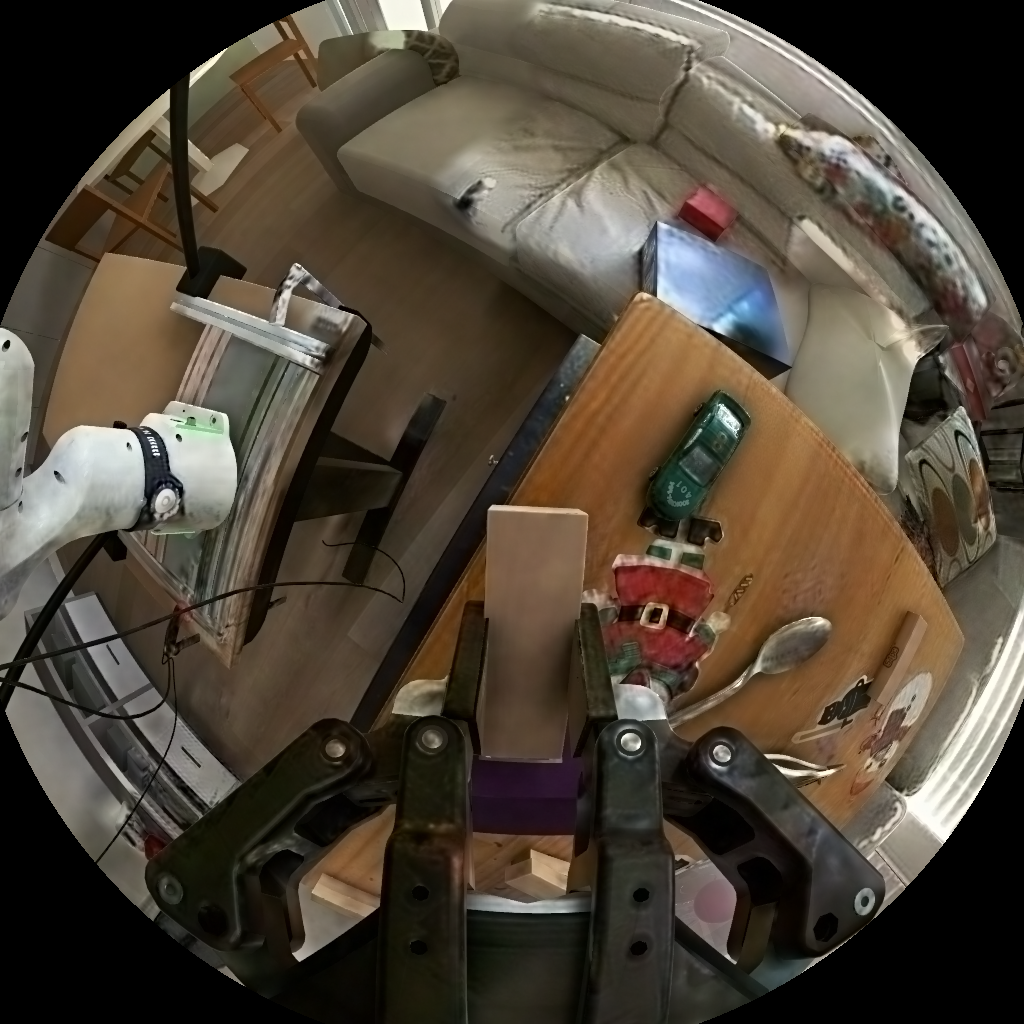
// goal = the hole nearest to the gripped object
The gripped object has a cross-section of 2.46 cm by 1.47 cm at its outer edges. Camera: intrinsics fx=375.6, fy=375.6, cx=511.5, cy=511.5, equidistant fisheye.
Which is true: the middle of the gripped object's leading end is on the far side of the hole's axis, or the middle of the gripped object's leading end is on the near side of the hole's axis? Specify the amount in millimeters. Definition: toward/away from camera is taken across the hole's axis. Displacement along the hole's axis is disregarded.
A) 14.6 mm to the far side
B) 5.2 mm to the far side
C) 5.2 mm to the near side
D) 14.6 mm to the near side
D
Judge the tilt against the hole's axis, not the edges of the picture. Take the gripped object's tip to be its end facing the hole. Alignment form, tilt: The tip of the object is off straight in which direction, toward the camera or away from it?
The tip is off straight by 11° toward the camera.
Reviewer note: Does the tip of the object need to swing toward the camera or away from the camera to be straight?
The tip needs to swing 11° away from the camera.
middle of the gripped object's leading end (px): [521, 743]
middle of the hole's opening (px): [521, 743]
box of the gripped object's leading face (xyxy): [480, 728, 561, 759]
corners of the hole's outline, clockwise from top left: [489, 726], [553, 729], [555, 759], [485, 757]
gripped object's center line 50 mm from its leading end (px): [531, 601]
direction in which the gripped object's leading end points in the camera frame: [-0.05, 0.99, 0.10]
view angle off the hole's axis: 39°
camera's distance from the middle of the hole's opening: 15.1 cm
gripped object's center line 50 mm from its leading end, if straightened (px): [530, 616]
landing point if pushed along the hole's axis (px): [518, 773]
